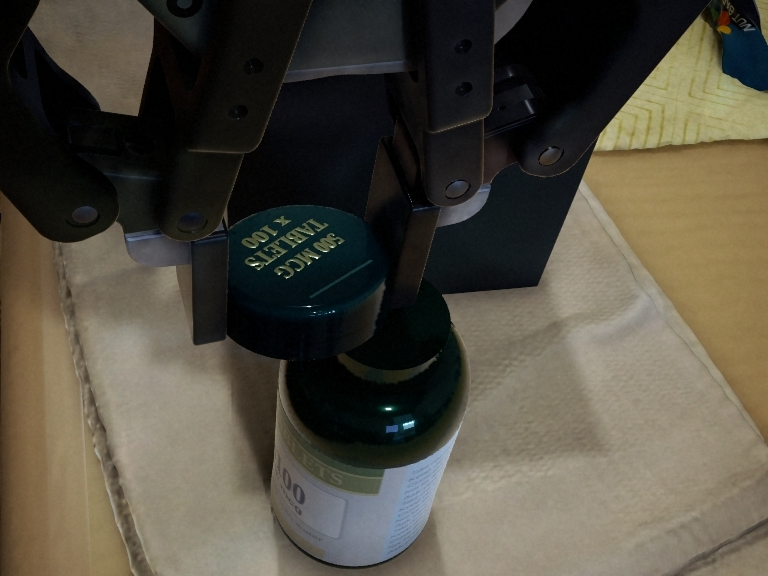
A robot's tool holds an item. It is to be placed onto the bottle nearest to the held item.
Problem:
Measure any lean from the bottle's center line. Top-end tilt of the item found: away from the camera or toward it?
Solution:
The top end is tilted 12° away from the camera.

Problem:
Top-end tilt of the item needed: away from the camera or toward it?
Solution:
The top end needs tilting 12° toward the camera.

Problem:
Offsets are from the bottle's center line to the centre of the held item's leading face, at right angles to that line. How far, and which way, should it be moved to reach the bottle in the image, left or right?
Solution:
20 mm right

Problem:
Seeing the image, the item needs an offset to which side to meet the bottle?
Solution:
The right

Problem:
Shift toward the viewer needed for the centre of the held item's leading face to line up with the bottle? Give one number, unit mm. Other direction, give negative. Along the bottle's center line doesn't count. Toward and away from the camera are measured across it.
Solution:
-4

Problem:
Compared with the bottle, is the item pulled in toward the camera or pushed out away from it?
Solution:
Pulled in
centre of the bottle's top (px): x=388, y=315
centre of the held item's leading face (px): x=302, y=301
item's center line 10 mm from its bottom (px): x=301, y=267
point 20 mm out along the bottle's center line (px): x=399, y=263
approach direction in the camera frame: [-0.12, 0.60, 0.79]
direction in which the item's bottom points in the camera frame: [-0.03, 0.77, 0.64]
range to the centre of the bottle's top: 22.1 cm
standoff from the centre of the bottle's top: 7 mm
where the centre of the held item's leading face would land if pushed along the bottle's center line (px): x=301, y=318
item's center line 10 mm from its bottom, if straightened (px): x=305, y=275
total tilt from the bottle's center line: 14°
